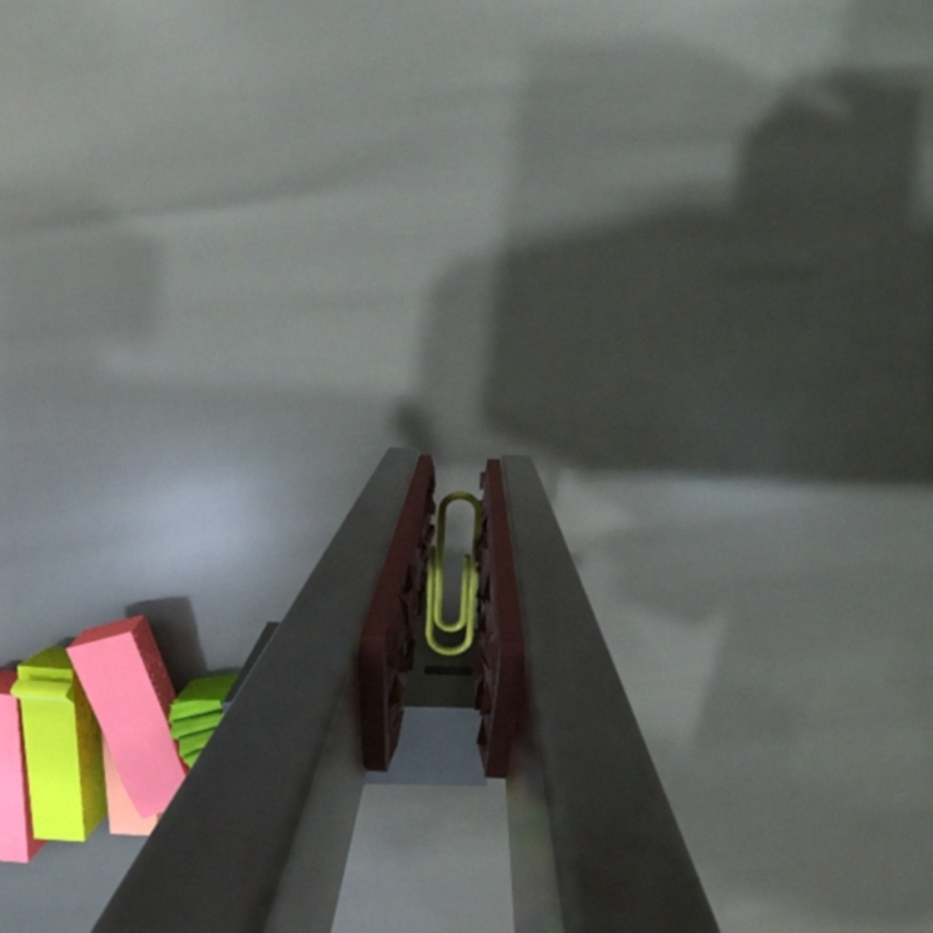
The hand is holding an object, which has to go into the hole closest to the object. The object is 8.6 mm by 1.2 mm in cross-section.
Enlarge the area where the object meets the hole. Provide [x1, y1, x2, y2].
[360, 530, 550, 720]
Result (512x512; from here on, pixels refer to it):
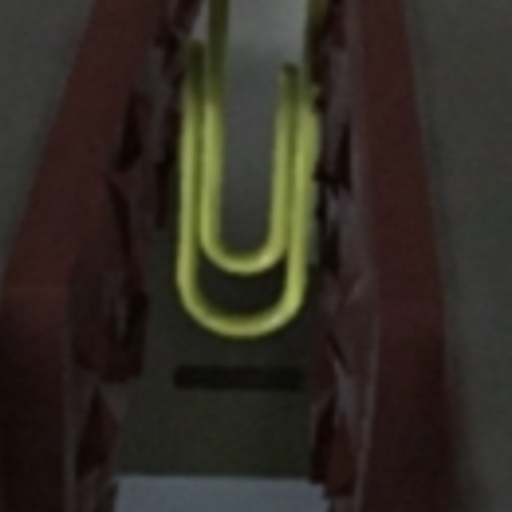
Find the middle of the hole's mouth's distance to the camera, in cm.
8.6 cm
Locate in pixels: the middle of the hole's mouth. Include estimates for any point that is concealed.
[240, 378]
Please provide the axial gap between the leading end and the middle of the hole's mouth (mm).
2.1 mm
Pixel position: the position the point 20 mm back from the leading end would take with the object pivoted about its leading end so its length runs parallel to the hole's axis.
[253, 96]
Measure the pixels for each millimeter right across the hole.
14.6
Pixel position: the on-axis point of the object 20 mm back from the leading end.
[253, 83]
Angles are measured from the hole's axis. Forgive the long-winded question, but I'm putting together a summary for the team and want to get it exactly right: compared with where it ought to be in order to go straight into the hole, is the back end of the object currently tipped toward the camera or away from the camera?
Away
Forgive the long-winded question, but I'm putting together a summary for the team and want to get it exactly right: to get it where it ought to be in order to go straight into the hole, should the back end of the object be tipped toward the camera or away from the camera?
Toward
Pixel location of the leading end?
[238, 333]
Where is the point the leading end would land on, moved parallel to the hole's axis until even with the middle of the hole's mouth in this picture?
[237, 355]
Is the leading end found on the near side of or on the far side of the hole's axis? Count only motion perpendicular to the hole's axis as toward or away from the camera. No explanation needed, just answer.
Far side
